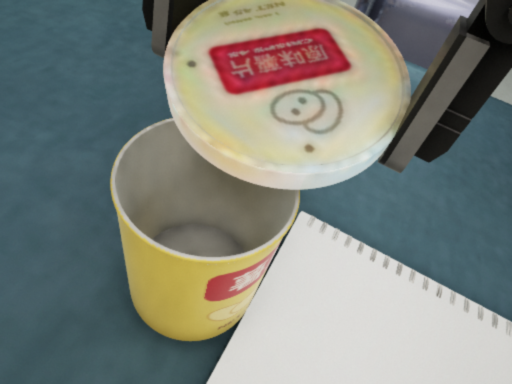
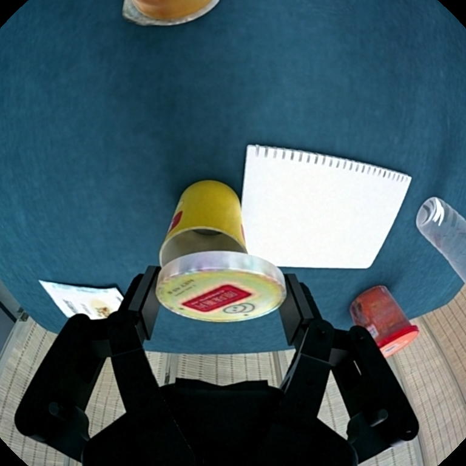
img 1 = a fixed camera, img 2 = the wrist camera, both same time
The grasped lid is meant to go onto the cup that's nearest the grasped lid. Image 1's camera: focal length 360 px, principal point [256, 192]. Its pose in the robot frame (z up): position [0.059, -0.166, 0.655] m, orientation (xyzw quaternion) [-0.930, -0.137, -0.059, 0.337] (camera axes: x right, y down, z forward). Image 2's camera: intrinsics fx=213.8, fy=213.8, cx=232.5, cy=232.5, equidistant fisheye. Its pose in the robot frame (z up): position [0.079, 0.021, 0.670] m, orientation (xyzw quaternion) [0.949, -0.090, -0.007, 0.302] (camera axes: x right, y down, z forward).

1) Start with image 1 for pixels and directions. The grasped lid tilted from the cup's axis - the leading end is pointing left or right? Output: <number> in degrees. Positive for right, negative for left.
5
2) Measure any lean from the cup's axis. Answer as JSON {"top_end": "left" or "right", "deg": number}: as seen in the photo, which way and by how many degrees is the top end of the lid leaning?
{"top_end": "left", "deg": 5}
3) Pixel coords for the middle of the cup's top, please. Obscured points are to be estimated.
[210, 177]
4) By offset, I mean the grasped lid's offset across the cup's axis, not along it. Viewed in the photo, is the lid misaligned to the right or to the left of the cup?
Right
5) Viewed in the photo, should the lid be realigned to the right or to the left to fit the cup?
Left
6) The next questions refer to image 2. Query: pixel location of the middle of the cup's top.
[203, 264]
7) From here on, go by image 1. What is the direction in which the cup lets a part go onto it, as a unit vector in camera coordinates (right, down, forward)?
[-0.20, 0.61, 0.77]
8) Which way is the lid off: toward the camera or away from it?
Away from the camera, 12 mm.
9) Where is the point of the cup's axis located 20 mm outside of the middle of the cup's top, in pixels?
[217, 136]
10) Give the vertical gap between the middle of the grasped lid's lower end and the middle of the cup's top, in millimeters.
36 mm
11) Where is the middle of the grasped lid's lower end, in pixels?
[284, 86]
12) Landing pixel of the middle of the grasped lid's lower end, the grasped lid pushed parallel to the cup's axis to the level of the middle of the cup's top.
[260, 164]
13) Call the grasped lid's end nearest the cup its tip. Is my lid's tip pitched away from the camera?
Yes.
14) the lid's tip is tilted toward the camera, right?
no
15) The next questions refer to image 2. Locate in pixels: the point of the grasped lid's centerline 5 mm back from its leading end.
[221, 296]
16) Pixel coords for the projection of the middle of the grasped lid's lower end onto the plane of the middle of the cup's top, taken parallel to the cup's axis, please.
[221, 248]
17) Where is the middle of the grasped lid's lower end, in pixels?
[221, 287]
